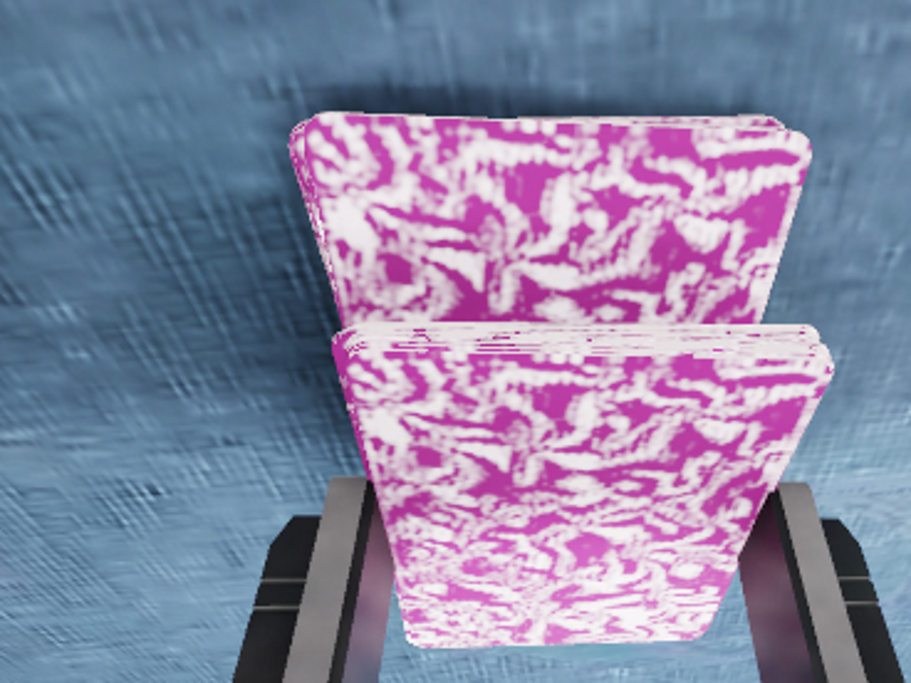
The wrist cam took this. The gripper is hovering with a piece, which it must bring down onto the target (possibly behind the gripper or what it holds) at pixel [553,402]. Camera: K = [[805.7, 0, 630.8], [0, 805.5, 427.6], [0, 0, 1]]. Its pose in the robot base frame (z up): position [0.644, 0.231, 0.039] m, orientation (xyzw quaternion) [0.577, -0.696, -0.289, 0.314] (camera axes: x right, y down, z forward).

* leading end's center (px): [575, 510]
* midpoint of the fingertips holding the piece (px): [575, 527]
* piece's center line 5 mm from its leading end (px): [576, 537]
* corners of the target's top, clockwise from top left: [288, 115], [814, 135], [691, 552], [395, 563]
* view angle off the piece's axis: 59°
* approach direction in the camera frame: [-0.10, -0.76, 0.64]
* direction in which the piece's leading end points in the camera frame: [-0.08, -0.80, 0.59]
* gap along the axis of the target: 9 mm
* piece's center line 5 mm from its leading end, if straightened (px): [577, 536]
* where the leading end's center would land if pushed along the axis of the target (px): [572, 466]

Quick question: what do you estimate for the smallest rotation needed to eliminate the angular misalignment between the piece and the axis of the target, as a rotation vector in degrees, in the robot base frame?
[2, 3, 0]

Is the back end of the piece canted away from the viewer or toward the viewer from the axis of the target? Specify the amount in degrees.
away, 4°

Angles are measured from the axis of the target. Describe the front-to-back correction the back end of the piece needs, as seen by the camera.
Leaning toward the camera

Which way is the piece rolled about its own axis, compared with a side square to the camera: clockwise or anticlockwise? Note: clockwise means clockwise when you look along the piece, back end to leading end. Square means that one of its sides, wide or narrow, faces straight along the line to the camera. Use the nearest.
clockwise

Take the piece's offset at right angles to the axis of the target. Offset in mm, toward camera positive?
-16 mm

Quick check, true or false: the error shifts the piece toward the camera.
False

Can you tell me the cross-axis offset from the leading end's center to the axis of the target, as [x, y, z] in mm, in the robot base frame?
[16.6, -0.3, 0.0]

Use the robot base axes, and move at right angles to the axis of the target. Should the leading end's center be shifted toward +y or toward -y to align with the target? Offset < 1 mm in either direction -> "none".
none

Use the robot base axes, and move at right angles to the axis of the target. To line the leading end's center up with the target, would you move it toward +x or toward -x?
+x

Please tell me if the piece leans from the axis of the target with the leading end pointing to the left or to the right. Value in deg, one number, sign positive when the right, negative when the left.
1

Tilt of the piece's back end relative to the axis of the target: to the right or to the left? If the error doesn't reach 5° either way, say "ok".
ok

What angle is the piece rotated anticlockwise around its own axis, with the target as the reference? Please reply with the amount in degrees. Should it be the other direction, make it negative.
0
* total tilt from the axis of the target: 4°
